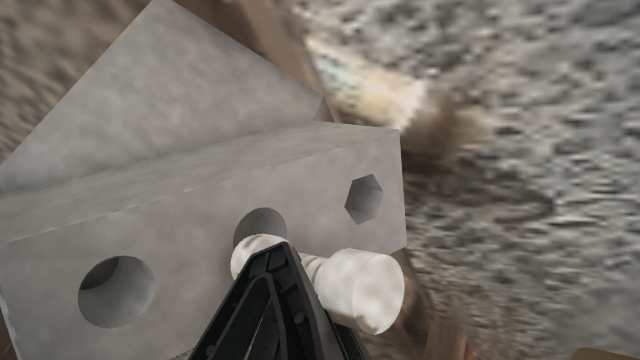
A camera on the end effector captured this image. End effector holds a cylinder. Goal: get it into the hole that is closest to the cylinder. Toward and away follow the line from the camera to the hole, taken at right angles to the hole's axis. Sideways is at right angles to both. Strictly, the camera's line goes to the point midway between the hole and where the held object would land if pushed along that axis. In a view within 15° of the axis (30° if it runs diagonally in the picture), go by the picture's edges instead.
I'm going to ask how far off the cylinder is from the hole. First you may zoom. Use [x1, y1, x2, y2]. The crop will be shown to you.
[120, 60, 420, 360]
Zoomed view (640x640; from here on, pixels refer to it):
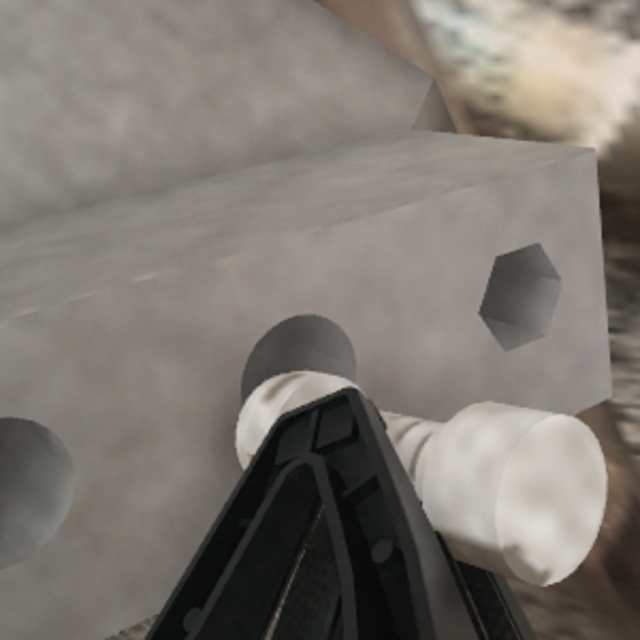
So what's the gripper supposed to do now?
Tilt the cylinder's rear end 8° toward the bottom of the picture, pivoting on its leading end. Shift the cylinder 7.8 mm toward the top of the picture and 0.7 mm away from the viewer. Then push it straight in.
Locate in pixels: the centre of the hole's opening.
[300, 380]
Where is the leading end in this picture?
[283, 430]
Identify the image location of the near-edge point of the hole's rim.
[249, 353]
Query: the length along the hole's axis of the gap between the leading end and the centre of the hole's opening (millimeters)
2.8 mm
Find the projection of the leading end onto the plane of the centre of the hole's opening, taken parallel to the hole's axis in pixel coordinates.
[273, 425]
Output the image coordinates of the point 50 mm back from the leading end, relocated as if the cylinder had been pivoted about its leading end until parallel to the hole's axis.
[513, 555]
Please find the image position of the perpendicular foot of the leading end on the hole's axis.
[310, 385]
